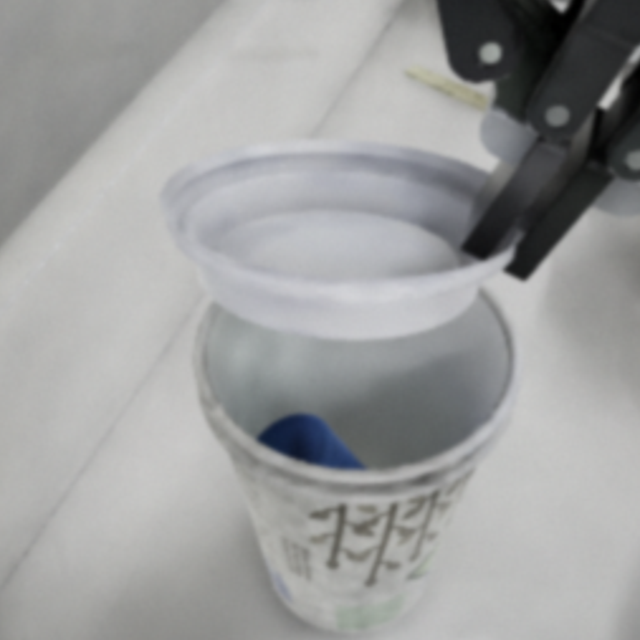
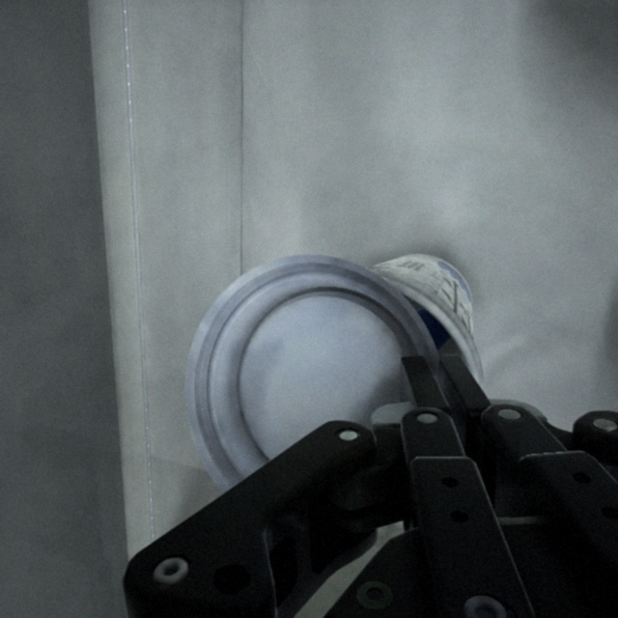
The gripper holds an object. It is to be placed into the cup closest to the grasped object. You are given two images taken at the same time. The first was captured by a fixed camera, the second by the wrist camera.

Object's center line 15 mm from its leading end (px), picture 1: (340, 217)

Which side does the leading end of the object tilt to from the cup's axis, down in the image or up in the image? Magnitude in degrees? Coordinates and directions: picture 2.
17° down
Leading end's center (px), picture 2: (324, 388)

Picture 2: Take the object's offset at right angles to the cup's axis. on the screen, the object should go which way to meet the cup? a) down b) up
a

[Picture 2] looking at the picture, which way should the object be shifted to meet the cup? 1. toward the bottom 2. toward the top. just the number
1
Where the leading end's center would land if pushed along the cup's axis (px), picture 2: (341, 369)
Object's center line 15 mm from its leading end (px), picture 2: (308, 393)
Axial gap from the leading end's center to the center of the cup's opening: 19 mm
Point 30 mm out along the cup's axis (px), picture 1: (358, 260)

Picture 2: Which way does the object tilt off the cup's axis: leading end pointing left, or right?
Right
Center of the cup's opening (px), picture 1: (354, 343)
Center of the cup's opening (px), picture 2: (359, 386)
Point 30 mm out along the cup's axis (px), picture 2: (334, 421)
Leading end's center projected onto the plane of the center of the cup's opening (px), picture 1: (335, 321)
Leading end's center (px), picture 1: (336, 271)
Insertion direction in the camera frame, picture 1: [0.07, 0.61, 0.79]

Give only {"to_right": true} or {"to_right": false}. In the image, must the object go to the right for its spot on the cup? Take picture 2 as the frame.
{"to_right": true}

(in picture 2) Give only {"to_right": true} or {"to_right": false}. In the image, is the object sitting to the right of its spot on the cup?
{"to_right": false}

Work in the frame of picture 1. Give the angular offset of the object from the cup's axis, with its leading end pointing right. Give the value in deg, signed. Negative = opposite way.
-3

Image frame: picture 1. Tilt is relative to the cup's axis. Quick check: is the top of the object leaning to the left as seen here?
No.

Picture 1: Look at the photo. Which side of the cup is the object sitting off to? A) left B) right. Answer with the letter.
A
